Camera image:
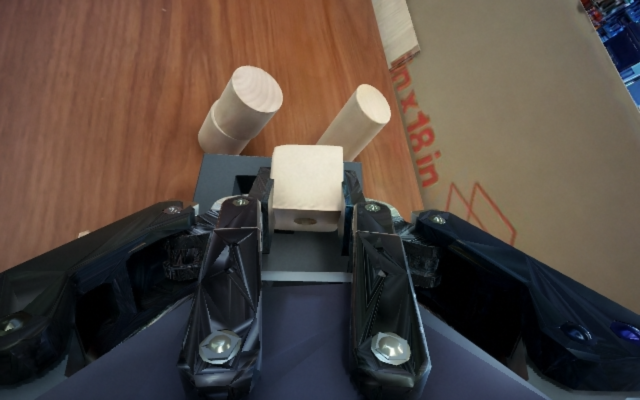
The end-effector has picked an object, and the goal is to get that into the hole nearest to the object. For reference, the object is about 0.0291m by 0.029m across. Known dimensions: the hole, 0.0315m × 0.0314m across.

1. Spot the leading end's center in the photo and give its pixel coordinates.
[305, 202]
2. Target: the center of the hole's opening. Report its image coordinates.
[263, 202]
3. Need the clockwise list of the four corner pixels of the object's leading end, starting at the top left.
[277, 173], [336, 176], [335, 232], [273, 230]
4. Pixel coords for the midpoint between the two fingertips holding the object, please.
[307, 189]
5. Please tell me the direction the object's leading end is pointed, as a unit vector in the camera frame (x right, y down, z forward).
[-0.06, 0.36, 0.93]
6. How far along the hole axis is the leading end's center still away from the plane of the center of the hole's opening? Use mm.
2.7 mm
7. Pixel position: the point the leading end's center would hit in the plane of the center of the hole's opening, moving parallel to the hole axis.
[305, 204]
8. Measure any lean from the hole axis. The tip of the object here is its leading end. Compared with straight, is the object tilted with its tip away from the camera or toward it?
It's tilted with its tip away from the camera.
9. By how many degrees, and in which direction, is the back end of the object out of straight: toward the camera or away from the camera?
7°, toward the camera
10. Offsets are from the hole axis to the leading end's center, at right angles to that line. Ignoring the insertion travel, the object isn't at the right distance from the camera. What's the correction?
Move it farther from the camera.
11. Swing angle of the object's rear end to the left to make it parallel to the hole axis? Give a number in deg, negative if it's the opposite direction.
-1
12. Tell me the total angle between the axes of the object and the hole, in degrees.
7
